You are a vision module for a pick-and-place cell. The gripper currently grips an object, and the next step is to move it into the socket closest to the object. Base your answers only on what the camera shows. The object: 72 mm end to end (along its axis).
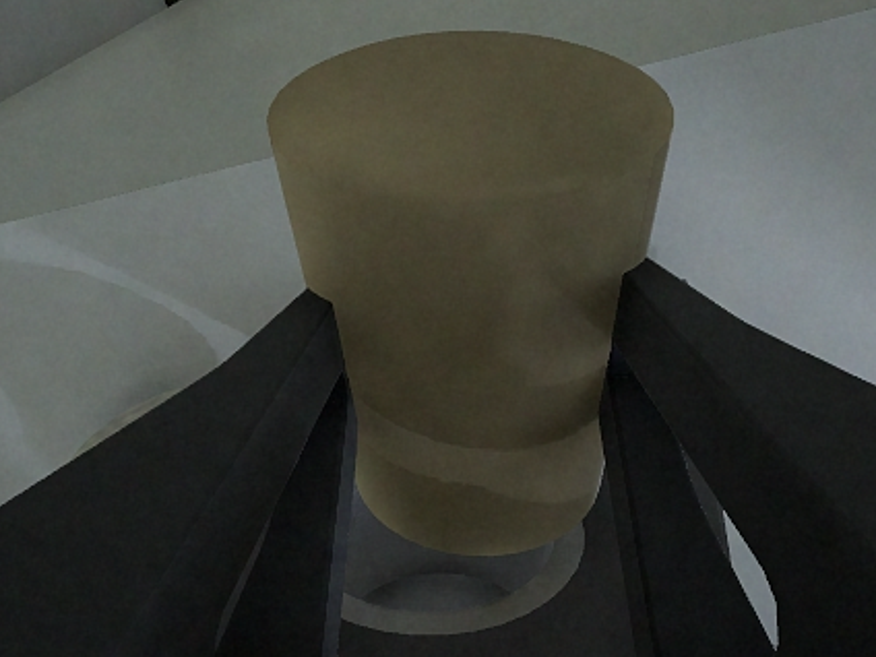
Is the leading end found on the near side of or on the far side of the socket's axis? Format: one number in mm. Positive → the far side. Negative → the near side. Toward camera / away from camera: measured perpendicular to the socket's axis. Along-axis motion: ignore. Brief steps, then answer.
Leading end at (476, 470), socket at (429, 527)
Gap along the axis ≈ 9.9 mm
Pushed straight in, it lands at (477, 509)
Its miss has a component of 15.2 px to the far side
Scale that way ≈ 4.16 px/mm
Offset = 15.2 / 4.16 = 3.7 mm
Answer: +3.7

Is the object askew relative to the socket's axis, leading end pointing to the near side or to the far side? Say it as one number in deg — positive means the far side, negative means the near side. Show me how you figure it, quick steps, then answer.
Leading end at (476, 470)
50 mm back along its center line: (473, 253)
If it were straight, that would be at (467, 207)
The difference has a component of 37.9 px to the near side
At about 3.38 px/mm, that's 37.9 / 3.38 = 11.2 mm
Its tail end leans asin(11.2 / 50) = 13° that way, so its leading end points to the far side
Answer: +13

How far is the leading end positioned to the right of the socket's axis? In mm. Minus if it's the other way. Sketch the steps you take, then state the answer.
Leading end at (476, 470), socket at (429, 527)
Gap along the axis ≈ 9.9 mm
Pushed straight in, it lands at (477, 509)
Its miss has a component of 49.5 px right
Scale that way ≈ 5.51 px/mm
Offset = 49.5 / 5.51 = 9.0 mm
Answer: +9.0

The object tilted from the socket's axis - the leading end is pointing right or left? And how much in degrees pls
0 deg
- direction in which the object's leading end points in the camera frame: [0.04, 0.67, 0.75]
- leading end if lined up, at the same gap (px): (425, 488)
